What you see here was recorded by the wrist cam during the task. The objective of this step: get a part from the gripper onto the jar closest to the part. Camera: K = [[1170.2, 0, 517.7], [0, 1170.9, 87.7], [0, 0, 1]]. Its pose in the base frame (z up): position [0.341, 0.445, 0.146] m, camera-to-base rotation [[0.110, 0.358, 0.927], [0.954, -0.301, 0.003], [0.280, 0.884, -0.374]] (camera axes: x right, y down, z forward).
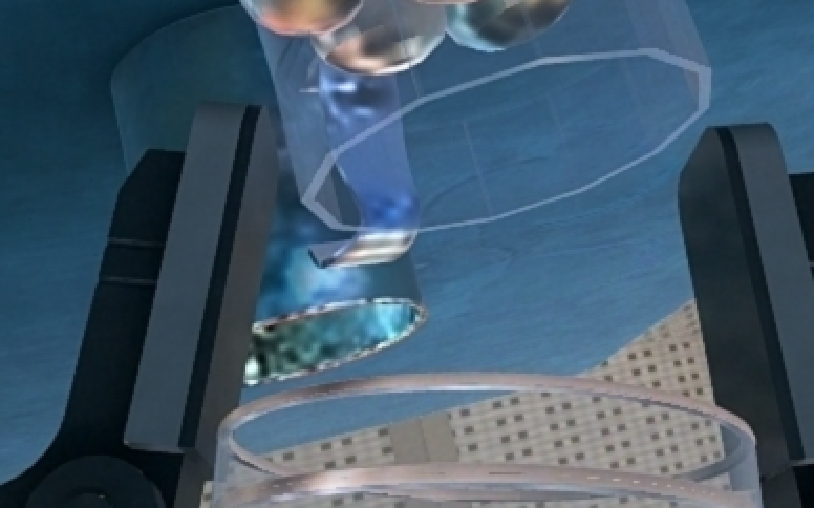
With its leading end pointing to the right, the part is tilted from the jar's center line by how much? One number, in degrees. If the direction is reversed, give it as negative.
+16
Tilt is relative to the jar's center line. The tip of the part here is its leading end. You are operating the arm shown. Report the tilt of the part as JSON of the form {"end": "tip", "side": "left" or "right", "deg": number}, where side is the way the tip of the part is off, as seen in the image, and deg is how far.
{"end": "tip", "side": "right", "deg": 16}
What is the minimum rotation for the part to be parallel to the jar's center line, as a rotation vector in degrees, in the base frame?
[-16, 8, 0]
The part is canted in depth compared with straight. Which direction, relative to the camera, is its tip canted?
Away from the camera
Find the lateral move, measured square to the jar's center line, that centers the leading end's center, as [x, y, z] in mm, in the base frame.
[1.2, 11.5, 0.0]
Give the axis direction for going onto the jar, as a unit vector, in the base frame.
[0.00, 0.00, -1.00]
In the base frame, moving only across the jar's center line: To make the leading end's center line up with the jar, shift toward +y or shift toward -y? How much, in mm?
11.5 mm +y
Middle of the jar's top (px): (513, 152)
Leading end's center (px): (487, 442)
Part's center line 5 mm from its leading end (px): (486, 492)
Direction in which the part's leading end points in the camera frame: [0.01, -0.87, 0.49]
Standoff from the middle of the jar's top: 30.0 mm
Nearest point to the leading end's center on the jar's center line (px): (592, 410)
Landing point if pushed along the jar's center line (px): (416, 179)
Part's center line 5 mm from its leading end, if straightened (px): (500, 491)
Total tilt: 18°
